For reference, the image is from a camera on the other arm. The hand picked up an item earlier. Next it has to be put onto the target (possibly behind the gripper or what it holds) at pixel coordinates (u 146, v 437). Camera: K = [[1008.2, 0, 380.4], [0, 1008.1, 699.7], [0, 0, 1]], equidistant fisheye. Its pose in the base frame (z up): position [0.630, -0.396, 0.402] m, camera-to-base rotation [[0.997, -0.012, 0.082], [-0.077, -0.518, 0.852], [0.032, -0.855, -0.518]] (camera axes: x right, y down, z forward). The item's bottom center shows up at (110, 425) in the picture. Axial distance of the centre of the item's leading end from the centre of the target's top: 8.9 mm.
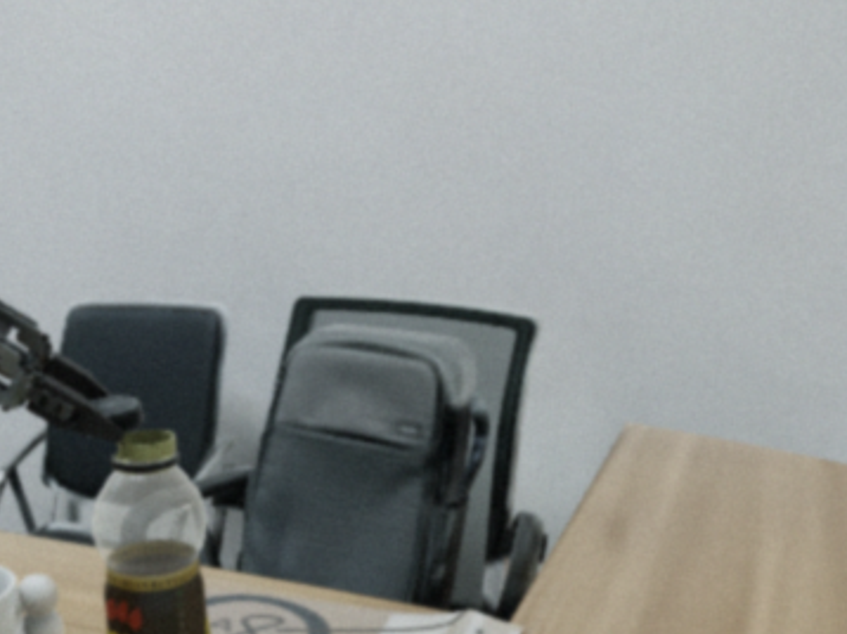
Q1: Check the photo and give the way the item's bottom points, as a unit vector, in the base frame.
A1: [0.04, 0.06, -1.00]
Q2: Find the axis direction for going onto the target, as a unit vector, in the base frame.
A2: [0.00, 0.00, -1.00]
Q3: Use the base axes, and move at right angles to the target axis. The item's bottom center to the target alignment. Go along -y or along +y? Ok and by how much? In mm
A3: Hard to tell from this view: probably between 16.0 mm -y and 4.0 mm +y. A closer look or another angle would help.
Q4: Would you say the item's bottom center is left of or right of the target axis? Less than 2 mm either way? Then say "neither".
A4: Left
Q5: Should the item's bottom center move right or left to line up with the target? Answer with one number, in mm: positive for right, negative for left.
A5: 21.7
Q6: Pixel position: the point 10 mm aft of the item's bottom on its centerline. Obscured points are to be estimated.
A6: (108, 409)
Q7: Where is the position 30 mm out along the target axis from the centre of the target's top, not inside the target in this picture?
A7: (144, 390)
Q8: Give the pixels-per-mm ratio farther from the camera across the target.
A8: 0.5
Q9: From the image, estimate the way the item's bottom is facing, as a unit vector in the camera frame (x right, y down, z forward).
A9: [0.01, 0.82, 0.57]
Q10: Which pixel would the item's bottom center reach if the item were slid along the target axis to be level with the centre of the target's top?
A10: (110, 439)
